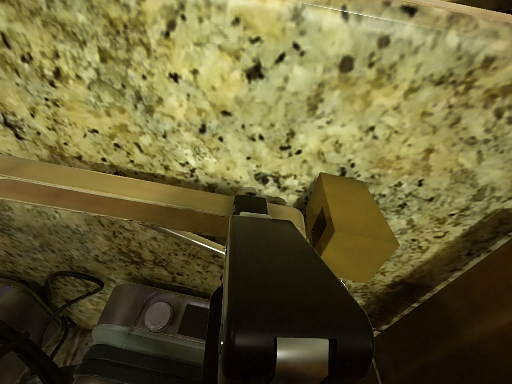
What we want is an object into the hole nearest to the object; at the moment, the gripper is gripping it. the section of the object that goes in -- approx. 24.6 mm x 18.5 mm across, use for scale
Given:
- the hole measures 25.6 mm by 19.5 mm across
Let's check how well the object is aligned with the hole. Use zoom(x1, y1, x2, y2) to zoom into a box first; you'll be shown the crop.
zoom(170, 150, 360, 340)
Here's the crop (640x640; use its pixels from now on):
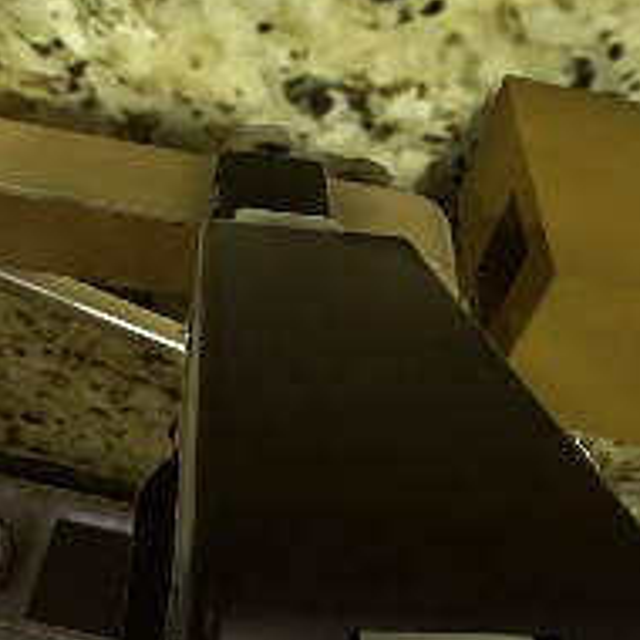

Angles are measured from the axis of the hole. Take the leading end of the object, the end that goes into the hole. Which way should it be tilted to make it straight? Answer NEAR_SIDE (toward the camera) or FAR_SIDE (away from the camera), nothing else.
NEAR_SIDE

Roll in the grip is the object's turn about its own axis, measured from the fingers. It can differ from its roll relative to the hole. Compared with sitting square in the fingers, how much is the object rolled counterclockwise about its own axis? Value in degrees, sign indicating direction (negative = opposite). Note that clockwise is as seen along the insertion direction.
-1

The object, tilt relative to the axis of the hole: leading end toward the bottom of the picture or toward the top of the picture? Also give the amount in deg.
2° up

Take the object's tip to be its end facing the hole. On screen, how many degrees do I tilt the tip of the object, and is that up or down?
2°, down

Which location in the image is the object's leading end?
(451, 272)

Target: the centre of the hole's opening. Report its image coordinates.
(498, 264)

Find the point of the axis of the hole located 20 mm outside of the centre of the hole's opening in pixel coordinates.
(404, 243)

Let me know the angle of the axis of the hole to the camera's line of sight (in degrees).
72

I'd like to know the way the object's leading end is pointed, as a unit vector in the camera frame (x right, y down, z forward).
[0.98, 0.18, 0.04]

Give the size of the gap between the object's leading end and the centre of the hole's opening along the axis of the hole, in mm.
8.7

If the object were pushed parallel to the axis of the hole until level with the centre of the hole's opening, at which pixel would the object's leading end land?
(491, 280)
